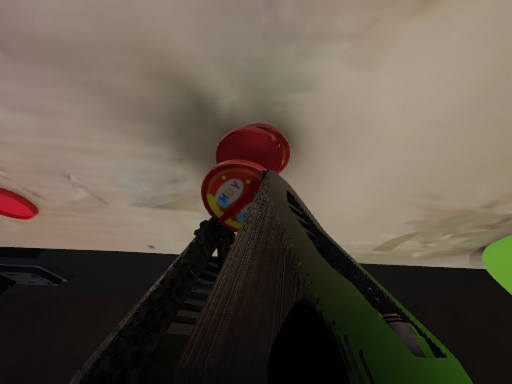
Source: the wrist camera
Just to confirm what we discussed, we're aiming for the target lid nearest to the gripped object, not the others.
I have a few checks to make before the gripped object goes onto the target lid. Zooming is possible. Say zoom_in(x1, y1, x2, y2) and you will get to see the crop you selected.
zoom_in(160, 90, 330, 260)
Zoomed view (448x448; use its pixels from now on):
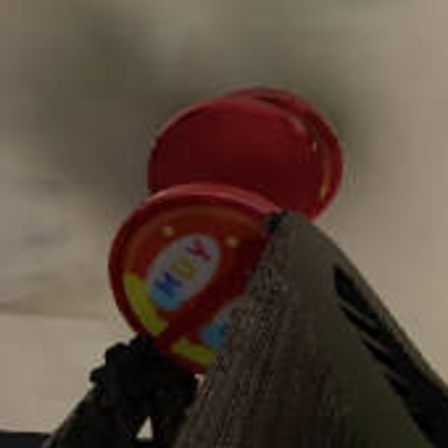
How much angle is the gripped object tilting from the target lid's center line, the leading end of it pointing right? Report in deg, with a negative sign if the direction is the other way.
13
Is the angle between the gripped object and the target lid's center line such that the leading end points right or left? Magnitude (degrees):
right, 13°
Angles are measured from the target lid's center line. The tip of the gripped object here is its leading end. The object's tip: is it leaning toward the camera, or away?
away
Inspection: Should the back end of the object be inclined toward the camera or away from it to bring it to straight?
The back end should be inclined 11° away from the camera.
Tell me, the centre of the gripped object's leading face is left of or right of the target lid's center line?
left
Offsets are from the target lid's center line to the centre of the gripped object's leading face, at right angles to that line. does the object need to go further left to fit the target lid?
no
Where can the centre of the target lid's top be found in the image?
(235, 188)
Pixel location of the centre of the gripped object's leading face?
(218, 288)
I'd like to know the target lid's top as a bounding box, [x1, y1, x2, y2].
[147, 101, 322, 253]
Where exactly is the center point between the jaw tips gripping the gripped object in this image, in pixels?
(225, 294)
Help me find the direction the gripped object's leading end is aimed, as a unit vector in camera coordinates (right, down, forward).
[0.21, -0.51, 0.83]
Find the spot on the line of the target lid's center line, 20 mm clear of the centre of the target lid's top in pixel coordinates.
(231, 232)
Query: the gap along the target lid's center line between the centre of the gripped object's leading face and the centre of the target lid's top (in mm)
37.4 mm
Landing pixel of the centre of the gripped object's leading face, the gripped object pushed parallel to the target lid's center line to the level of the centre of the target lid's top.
(227, 194)
